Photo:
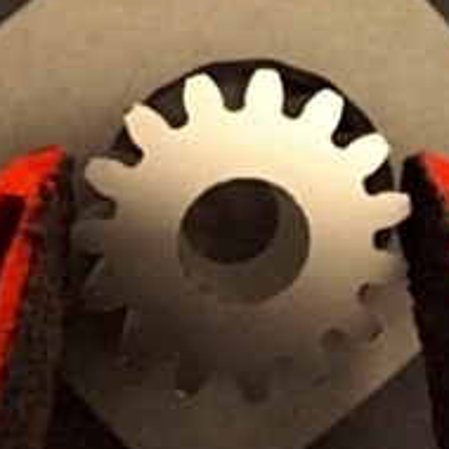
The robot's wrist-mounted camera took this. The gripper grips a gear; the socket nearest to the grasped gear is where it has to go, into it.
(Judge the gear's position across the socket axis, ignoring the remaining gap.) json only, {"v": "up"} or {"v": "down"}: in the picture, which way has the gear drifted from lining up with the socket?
{"v": "down"}
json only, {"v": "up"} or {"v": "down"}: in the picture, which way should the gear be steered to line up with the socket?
{"v": "up"}
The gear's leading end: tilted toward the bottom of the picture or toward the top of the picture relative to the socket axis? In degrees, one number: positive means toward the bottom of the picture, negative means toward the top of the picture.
-2
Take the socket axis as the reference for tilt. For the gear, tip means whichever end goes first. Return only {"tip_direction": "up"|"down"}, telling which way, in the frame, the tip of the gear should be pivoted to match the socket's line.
{"tip_direction": "down"}
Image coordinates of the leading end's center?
(229, 216)
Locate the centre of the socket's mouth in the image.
(249, 205)
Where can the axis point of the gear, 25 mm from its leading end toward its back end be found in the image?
(244, 241)
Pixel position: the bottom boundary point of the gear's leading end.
(228, 346)
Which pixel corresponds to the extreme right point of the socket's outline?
(395, 199)
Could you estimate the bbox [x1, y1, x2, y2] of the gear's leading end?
[92, 81, 363, 346]
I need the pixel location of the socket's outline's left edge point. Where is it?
(98, 205)
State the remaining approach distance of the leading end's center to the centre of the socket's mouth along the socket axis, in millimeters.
Hard to tell when looking along the axis: about 0 to 9 mm. A side view would help.
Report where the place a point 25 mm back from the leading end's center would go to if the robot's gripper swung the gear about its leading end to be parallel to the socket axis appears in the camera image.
(239, 235)
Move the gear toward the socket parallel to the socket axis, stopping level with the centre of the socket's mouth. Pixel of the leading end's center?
(228, 214)
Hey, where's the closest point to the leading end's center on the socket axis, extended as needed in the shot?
(250, 206)
